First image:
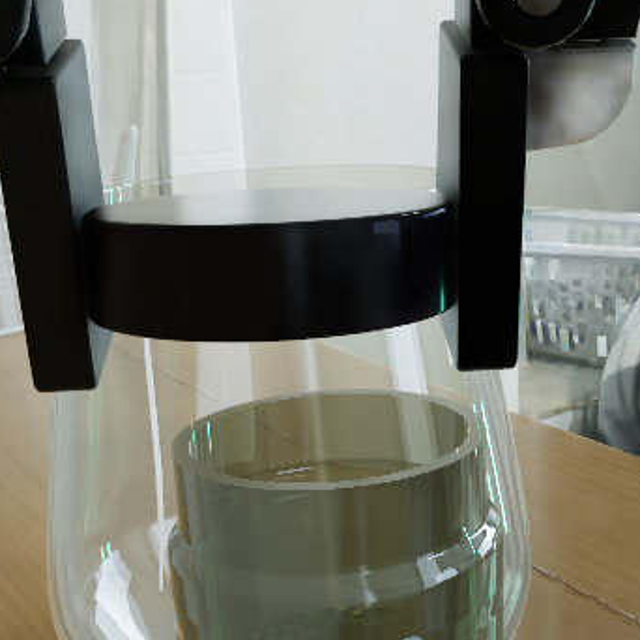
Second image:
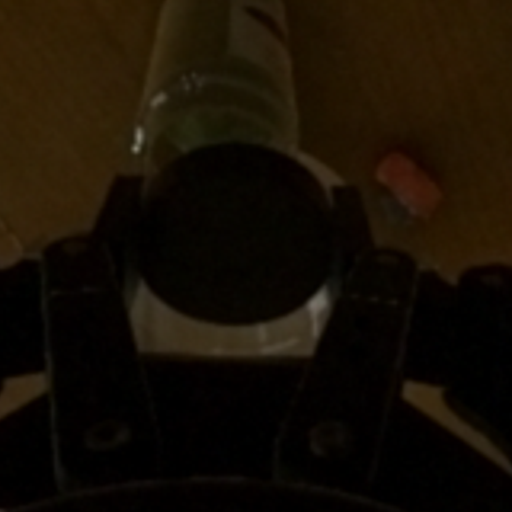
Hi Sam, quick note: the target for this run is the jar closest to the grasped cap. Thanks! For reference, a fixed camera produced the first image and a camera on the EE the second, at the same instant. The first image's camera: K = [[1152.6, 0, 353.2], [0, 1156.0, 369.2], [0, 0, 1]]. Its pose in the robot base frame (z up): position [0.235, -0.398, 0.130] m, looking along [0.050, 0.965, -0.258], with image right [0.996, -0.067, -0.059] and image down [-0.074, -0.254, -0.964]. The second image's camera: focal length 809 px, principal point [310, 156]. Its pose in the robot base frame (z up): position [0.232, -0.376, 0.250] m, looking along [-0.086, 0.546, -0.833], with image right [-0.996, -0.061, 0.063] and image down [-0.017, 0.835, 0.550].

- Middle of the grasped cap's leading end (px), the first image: [275, 303]
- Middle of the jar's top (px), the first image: [328, 433]
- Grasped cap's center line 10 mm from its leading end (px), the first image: [270, 220]
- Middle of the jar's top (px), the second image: [215, 173]
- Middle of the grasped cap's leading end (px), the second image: [236, 221]
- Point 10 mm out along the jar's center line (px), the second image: [214, 197]
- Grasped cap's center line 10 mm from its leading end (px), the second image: [235, 250]
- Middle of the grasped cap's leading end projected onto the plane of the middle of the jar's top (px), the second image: [237, 181]
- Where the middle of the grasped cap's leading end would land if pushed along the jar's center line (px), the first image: [285, 430]

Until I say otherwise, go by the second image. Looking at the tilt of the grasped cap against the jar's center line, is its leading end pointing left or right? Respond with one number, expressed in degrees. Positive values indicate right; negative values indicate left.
+1

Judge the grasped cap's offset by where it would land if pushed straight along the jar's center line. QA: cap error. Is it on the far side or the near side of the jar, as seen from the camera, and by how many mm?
Far side, 2 mm

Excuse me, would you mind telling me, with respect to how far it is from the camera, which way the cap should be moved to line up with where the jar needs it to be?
Nearer the camera

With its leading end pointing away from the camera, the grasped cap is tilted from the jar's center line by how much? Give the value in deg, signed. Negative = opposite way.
-1

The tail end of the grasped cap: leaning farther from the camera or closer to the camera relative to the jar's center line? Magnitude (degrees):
1° farther

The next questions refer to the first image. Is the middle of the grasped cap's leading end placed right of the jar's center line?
No

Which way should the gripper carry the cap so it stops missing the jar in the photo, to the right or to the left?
It should carry it to the right.

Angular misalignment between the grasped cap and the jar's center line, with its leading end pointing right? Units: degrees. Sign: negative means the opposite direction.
-1

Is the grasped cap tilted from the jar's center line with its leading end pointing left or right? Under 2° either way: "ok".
ok
